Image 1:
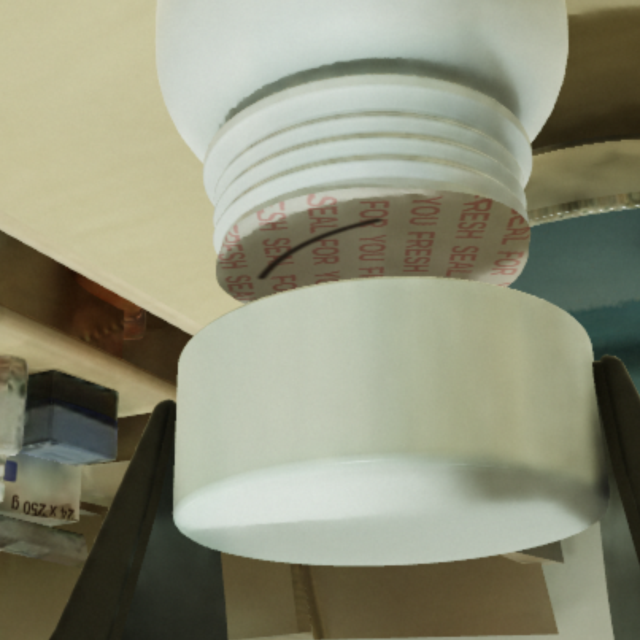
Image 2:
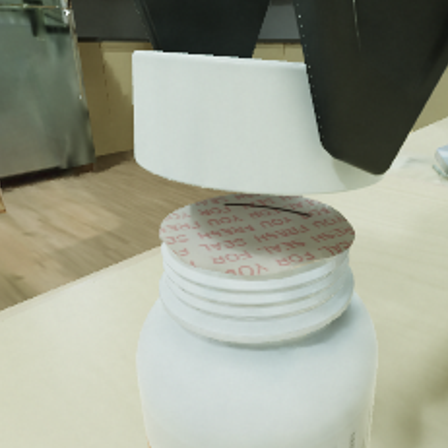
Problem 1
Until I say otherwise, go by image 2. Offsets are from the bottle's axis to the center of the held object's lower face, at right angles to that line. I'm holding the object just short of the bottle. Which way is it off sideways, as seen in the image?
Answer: Right.
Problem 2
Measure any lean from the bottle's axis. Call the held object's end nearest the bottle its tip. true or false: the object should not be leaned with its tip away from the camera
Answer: false
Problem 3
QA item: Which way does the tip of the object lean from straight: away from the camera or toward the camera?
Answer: The tip leans 2° toward the camera.
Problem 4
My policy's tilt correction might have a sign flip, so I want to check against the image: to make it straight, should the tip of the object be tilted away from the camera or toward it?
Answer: The tip should be tilted away from the camera.
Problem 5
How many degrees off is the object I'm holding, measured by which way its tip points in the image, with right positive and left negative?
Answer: -4°
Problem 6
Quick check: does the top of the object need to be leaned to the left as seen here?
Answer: Yes.
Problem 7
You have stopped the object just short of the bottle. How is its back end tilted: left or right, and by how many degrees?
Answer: Right, 4°
